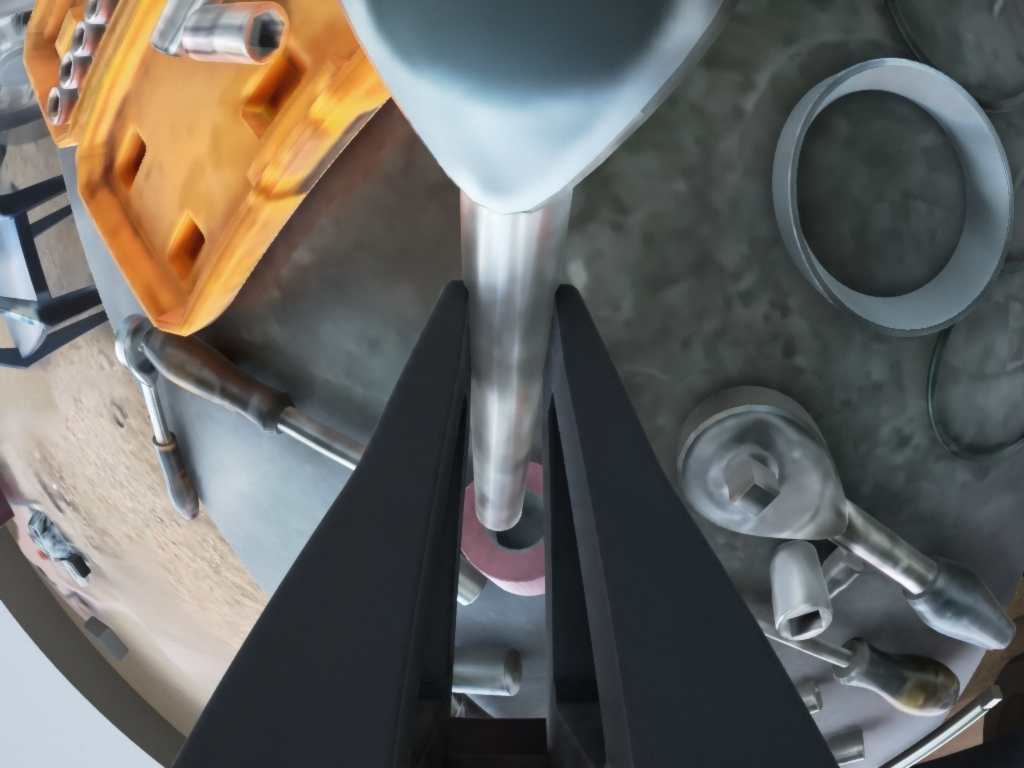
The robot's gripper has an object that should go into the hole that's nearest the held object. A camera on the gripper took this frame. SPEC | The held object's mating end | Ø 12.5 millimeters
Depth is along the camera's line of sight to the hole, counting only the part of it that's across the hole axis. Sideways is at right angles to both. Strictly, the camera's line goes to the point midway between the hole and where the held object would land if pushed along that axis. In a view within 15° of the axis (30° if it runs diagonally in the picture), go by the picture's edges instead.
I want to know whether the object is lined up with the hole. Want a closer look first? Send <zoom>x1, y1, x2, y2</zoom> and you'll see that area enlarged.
<zoom>430, 420, 600, 590</zoom>
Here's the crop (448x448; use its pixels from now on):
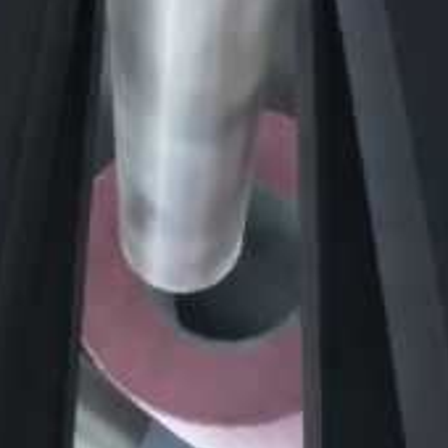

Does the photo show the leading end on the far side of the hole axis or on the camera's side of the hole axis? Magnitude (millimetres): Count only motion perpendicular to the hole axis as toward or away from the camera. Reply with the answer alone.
Far side, 1.9 mm

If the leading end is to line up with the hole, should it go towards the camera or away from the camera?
Towards

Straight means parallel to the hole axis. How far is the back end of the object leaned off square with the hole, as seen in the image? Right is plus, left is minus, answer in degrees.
11.9°

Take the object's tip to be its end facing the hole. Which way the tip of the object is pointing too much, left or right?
It points too much to the left.

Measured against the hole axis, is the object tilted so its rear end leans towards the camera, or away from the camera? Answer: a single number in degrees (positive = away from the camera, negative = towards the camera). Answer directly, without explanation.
2.6
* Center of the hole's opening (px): (230, 261)
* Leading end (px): (180, 242)
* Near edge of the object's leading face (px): (206, 292)
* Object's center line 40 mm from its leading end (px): (192, 41)
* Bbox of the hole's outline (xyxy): [150, 185, 311, 340]
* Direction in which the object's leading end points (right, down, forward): [-0.05, 0.62, 0.79]
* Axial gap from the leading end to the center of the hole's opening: 8.5 mm
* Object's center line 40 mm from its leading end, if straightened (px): (103, 101)
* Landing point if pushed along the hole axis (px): (192, 262)
